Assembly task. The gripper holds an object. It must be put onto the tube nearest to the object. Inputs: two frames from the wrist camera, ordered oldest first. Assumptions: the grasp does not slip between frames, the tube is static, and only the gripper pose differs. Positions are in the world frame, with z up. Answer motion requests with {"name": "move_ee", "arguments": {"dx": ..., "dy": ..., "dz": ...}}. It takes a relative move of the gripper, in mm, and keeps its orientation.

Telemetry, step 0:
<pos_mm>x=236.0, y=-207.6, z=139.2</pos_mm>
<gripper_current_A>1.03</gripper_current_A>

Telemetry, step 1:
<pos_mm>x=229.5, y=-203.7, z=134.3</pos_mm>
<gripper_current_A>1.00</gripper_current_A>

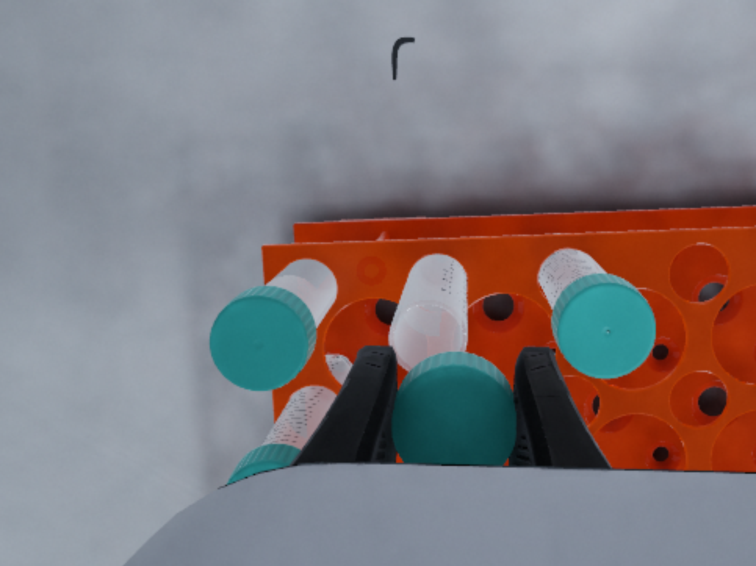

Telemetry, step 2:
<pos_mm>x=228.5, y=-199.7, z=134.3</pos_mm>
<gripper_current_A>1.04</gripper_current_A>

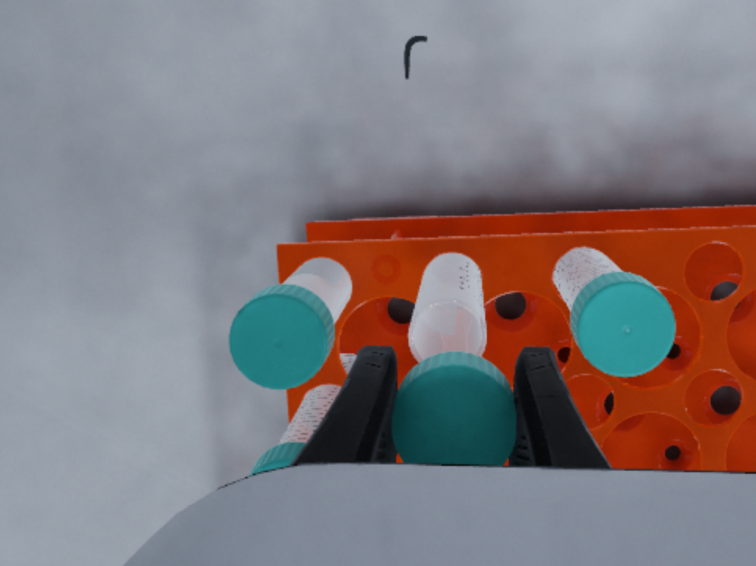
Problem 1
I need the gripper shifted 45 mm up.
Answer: {"name": "move_ee", "arguments": {"dx": 0.0, "dy": 0.0, "dz": 45.0}}
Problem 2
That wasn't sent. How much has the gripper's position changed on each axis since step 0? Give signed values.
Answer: x=-7.5, y=7.9, z=-4.9
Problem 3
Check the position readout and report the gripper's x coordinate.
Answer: 228.5 mm
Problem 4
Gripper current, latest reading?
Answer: 1.04 A
